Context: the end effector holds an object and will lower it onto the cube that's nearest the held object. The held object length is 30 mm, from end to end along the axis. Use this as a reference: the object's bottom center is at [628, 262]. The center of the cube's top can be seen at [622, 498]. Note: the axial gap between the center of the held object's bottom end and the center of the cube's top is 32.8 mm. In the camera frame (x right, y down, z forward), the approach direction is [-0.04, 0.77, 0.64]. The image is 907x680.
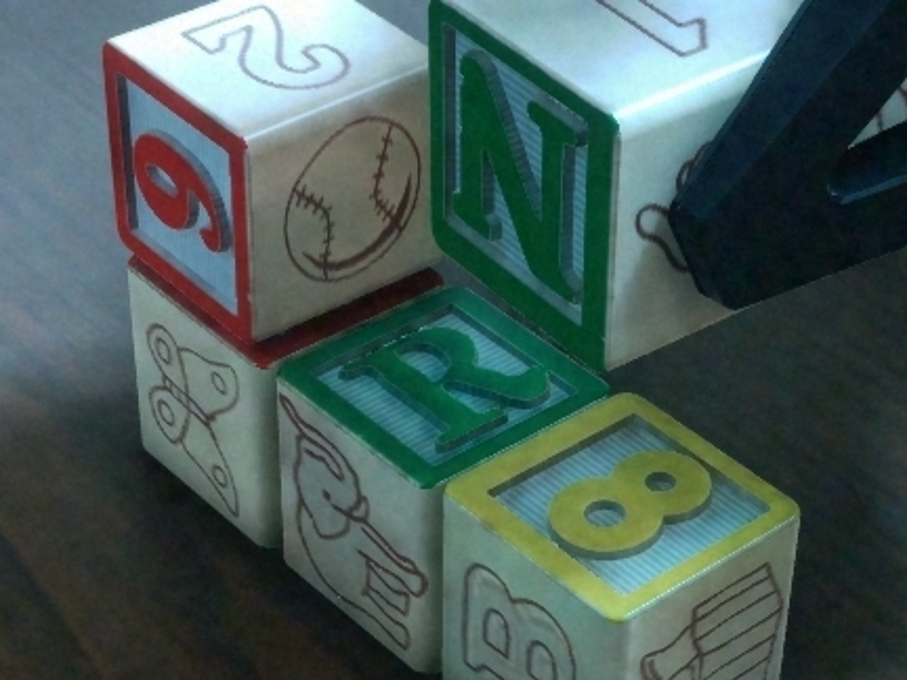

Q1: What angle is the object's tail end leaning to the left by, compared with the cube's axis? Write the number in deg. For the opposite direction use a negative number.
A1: 0.8

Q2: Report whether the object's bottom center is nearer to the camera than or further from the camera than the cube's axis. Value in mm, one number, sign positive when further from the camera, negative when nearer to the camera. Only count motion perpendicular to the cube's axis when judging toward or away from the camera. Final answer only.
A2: -1.3

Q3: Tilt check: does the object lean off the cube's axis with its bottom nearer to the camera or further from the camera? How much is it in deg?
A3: Further, 0.5°

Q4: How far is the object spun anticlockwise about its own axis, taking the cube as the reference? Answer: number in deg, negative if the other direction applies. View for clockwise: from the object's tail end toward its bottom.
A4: -4.4

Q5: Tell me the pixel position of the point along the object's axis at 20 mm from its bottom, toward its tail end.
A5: [636, 95]

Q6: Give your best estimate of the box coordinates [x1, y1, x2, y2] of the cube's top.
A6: [432, 384, 813, 626]

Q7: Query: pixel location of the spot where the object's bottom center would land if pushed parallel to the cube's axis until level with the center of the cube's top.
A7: [612, 504]
